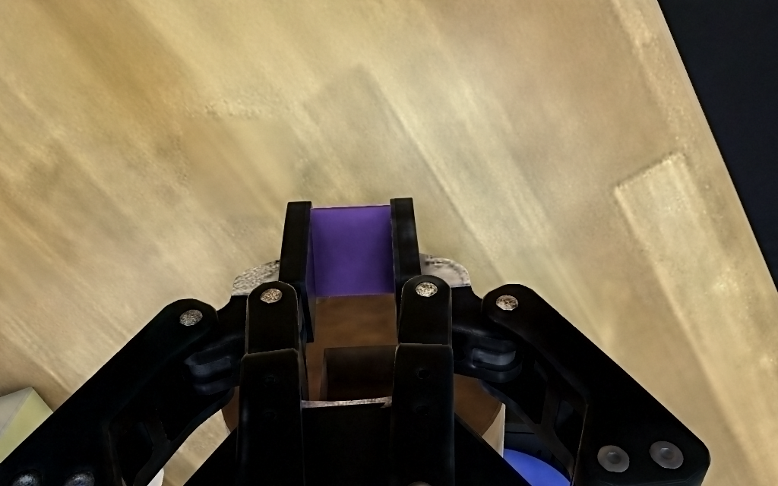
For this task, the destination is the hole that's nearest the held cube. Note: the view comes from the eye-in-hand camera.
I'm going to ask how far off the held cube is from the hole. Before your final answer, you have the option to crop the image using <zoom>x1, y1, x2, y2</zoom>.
<zoom>270, 180, 550, 460</zoom>
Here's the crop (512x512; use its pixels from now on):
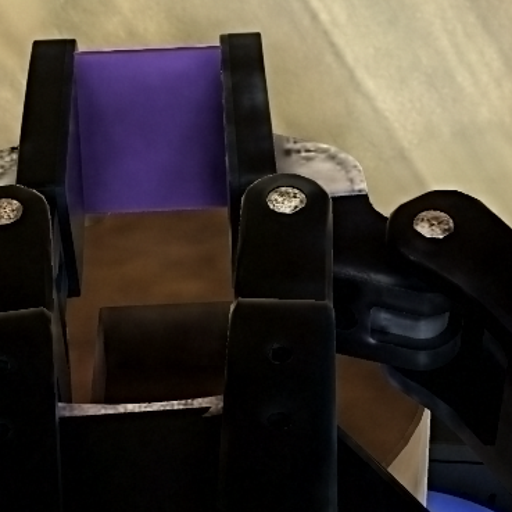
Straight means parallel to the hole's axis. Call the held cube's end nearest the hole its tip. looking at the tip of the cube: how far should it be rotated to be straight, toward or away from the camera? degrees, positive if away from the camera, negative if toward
+25°
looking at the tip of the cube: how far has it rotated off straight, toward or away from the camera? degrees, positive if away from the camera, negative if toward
-25°
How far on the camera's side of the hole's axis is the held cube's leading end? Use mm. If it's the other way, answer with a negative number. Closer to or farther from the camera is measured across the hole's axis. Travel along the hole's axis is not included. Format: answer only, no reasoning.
0
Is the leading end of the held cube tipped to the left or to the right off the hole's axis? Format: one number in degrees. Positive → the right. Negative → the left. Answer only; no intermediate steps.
-2
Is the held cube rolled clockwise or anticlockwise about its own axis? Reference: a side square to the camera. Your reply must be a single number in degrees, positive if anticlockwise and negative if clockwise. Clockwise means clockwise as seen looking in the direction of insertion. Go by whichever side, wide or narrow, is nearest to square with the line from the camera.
-1
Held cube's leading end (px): (157, 200)
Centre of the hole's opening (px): (171, 350)
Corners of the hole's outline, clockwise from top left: (99, 307), (244, 300), (250, 398), (89, 406)
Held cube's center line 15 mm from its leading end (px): (153, 111)
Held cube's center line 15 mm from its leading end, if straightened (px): (151, 122)
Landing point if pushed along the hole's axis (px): (170, 351)
